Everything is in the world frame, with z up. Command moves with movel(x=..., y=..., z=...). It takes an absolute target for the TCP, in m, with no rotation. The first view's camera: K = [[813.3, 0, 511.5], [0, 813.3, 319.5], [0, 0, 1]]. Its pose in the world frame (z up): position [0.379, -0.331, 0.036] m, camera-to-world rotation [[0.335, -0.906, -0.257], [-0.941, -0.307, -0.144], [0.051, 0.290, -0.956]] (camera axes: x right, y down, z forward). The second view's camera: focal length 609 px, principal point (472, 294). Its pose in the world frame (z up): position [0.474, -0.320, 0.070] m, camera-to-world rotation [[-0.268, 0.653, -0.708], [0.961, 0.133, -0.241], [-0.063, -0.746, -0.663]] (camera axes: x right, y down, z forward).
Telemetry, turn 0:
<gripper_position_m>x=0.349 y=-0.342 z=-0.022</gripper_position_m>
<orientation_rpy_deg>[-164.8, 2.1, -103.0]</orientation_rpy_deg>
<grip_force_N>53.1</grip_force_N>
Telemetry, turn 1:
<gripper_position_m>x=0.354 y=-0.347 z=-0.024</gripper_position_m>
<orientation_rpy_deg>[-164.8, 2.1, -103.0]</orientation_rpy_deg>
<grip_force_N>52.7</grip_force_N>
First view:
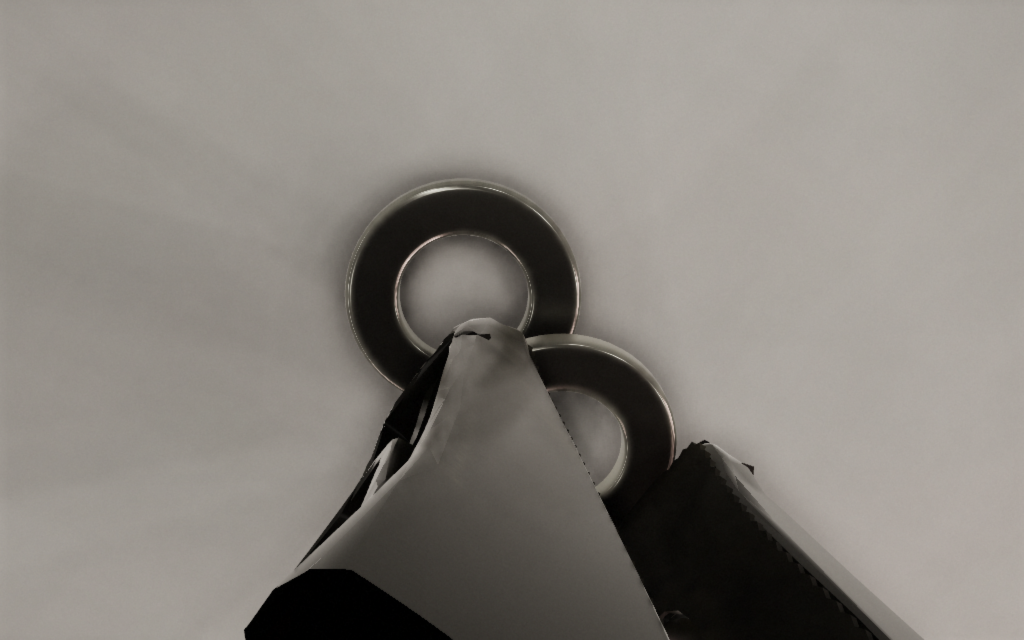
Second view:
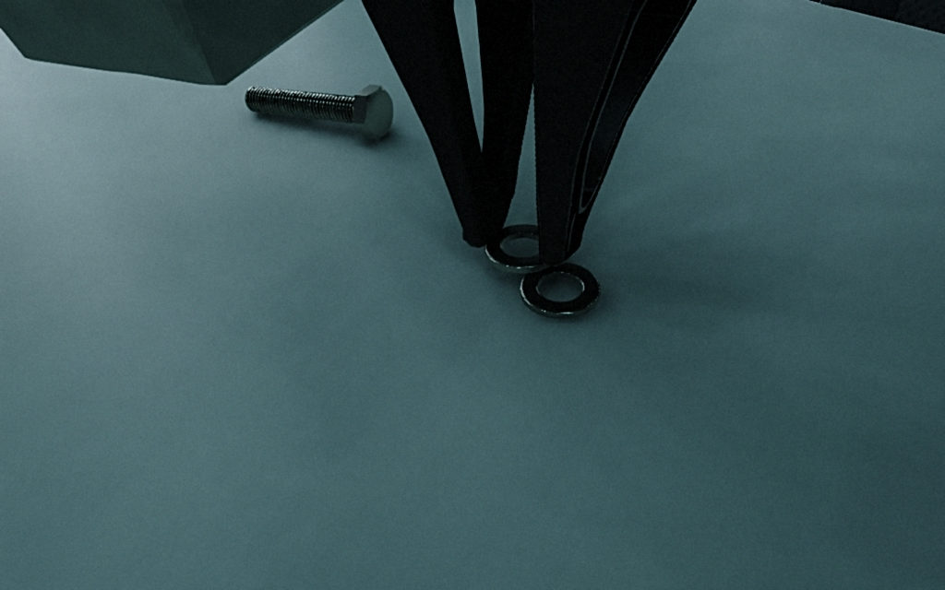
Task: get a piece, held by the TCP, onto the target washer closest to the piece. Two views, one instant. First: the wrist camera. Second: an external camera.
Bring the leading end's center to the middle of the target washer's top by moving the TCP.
movel(x=0.362, y=-0.336, z=-0.027)
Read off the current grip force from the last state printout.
52.7 N
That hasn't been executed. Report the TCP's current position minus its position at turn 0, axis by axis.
x=0.005 y=-0.005 z=-0.002
